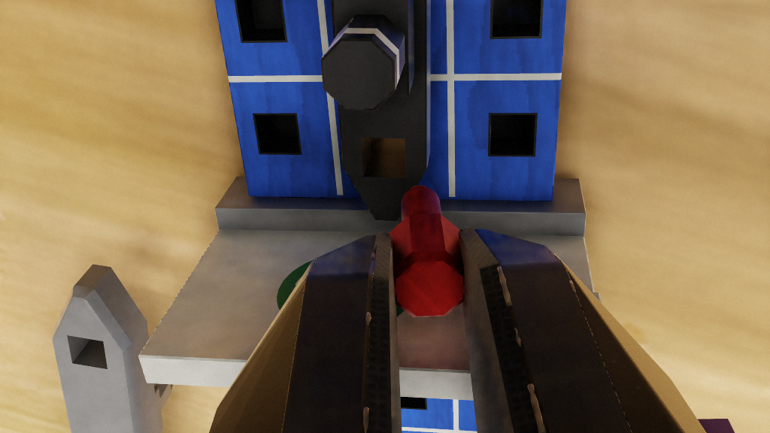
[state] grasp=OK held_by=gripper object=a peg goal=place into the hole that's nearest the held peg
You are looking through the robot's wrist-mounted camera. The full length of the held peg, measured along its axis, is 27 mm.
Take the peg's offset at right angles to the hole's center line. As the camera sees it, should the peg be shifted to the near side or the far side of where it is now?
the near side
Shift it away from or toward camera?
Toward
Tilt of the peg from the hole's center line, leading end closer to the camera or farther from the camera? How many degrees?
farther, 2.7°
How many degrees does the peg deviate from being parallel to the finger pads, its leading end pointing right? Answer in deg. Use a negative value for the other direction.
-0.2
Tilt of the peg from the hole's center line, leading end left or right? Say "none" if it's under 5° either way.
left
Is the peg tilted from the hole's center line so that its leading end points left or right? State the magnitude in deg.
left, 8.1°
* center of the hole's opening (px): [383, 158]
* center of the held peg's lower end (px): [419, 195]
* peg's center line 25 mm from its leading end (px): [428, 280]
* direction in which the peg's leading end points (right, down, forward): [-0.01, -0.50, 0.87]
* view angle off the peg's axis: 28.5°
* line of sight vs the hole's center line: 27.4°
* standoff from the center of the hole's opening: 5.6 mm
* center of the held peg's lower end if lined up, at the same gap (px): [378, 172]
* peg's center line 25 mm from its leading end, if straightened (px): [401, 282]
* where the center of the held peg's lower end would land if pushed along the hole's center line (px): [422, 179]
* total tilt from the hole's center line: 8.5°
